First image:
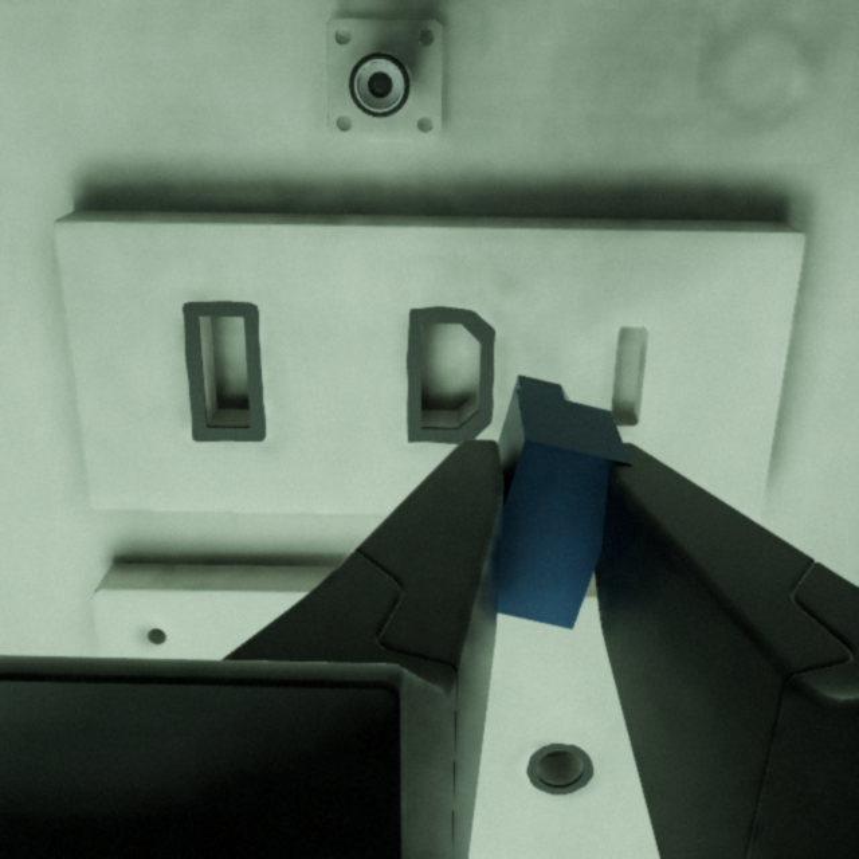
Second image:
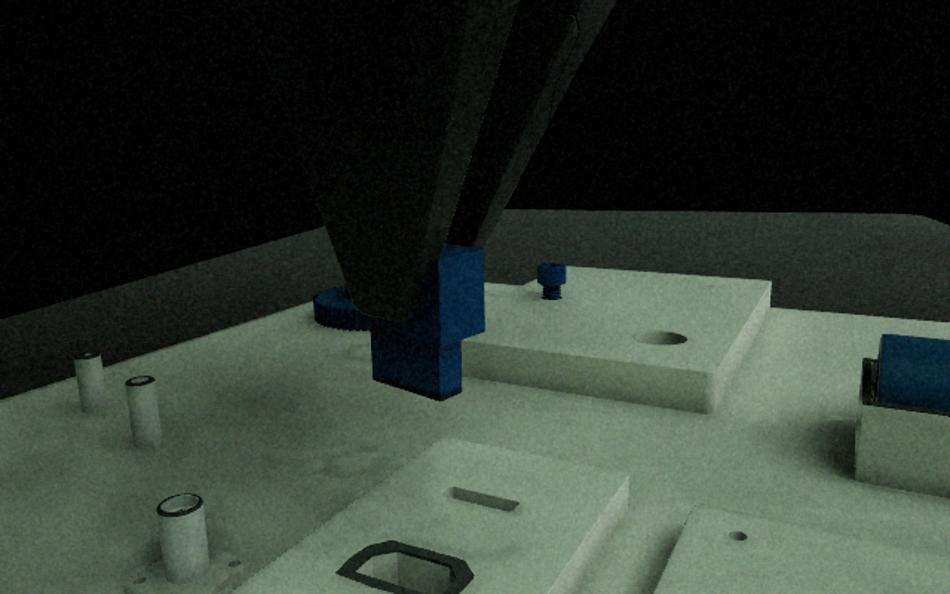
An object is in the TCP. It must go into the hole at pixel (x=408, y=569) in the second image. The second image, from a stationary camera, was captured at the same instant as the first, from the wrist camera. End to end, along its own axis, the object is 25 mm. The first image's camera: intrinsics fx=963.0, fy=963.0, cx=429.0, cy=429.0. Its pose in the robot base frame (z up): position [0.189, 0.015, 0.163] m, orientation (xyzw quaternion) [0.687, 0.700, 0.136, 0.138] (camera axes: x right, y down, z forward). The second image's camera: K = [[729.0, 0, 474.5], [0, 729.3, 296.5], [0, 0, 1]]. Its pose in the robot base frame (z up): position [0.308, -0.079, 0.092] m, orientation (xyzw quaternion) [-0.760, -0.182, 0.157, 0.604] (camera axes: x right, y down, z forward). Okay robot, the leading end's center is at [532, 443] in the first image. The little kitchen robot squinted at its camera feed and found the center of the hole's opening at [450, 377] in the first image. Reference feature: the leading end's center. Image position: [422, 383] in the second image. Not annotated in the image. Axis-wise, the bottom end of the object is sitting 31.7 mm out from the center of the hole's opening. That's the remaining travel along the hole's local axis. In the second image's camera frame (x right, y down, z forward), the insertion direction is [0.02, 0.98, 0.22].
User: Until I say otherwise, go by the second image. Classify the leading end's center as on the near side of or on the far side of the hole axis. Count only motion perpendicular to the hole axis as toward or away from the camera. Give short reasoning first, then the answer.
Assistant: The second image: leading end at [422, 383], hole at [408, 569]
The first image: leading end at [532, 443], hole at [450, 377]
Let g be the gap along the axis, d the offset away from the second image's camera, and s the offset to the right in the second image
s ≈ 3.8 mm
In the second image it looks 31.9 mm out along the axis: 0.84 g + 0.54 d - 0.01 s = 31.9
In the first image it looks 10.4 mm across the axis (right is positive): 0.87 d + 0.49 s = 10.4
Solving: g = 31.7 mm, d = 9.8 mm
=> far side
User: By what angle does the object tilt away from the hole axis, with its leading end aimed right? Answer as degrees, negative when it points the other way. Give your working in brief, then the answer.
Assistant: Leading end at [422, 383]
10 mm back along its center line: [420, 331]
If it were straight, that would be at [420, 331]
The difference has a component of 0.0 px left
At about 5.54 px/mm, that's 0.0 / 5.54 = 0.0 mm
Its rear end leans asin(0.0 / 10) = 0° that way
=> 0
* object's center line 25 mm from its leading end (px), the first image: [549, 536]
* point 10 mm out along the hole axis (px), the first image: [451, 399]
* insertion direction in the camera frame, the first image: [0.01, -0.38, 0.93]
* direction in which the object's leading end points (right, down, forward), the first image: [0.03, -0.39, 0.92]
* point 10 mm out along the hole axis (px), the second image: [406, 519]
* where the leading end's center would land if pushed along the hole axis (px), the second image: [428, 538]
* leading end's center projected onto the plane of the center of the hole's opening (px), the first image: [514, 366]
